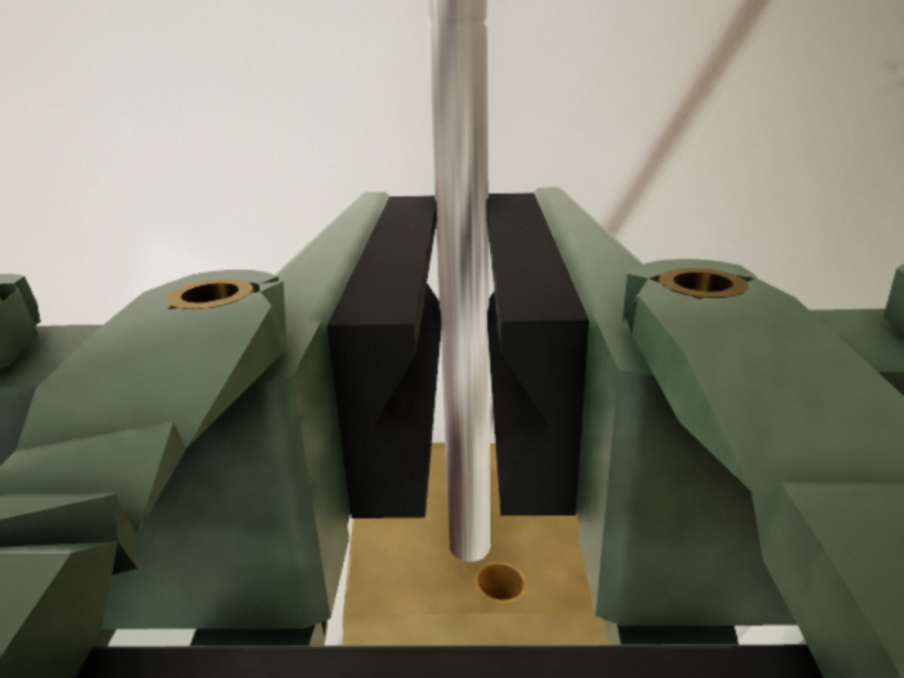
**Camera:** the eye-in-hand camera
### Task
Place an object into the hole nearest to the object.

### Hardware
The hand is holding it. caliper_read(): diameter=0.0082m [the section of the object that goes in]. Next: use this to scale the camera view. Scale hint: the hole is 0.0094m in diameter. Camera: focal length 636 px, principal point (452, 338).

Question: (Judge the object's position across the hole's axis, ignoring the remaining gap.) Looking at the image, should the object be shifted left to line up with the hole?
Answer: No
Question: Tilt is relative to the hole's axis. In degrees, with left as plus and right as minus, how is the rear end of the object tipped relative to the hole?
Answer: +5°
